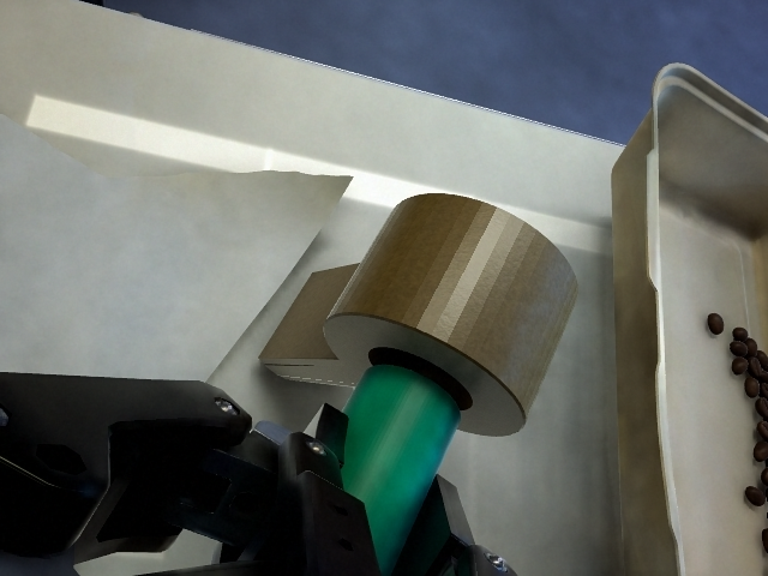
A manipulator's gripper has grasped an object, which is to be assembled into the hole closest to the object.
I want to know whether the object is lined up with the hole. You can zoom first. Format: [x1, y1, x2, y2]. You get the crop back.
[250, 260, 530, 540]
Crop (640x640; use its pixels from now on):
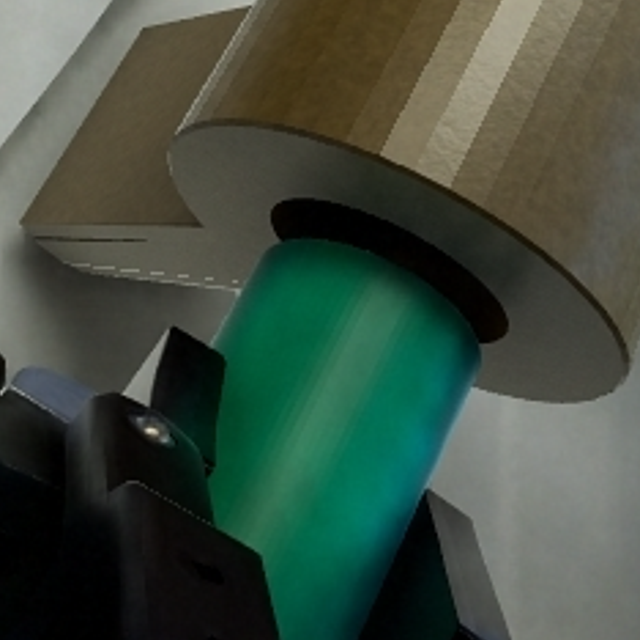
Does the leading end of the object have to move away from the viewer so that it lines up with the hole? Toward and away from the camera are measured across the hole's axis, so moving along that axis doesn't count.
Yes
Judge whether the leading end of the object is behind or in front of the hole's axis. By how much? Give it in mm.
In front, 3.9 mm
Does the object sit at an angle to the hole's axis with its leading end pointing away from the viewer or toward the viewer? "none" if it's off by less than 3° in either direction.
Away
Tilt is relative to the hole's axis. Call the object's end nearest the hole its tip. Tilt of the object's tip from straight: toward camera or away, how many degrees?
Away, 9°
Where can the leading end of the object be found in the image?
[368, 313]
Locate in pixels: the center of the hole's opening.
[386, 273]
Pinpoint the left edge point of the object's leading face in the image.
[259, 257]
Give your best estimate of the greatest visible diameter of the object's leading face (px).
246 px
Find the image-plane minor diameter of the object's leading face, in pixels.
111 px
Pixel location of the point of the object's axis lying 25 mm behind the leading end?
[277, 497]
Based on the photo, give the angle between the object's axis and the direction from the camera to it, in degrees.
63°
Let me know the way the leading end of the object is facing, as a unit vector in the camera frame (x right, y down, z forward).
[0.42, -0.72, 0.55]
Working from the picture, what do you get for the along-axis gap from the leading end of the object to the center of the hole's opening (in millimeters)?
6.9 mm
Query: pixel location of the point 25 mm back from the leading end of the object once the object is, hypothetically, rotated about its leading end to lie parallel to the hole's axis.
[271, 504]
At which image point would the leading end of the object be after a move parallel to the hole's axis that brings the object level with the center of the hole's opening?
[392, 264]
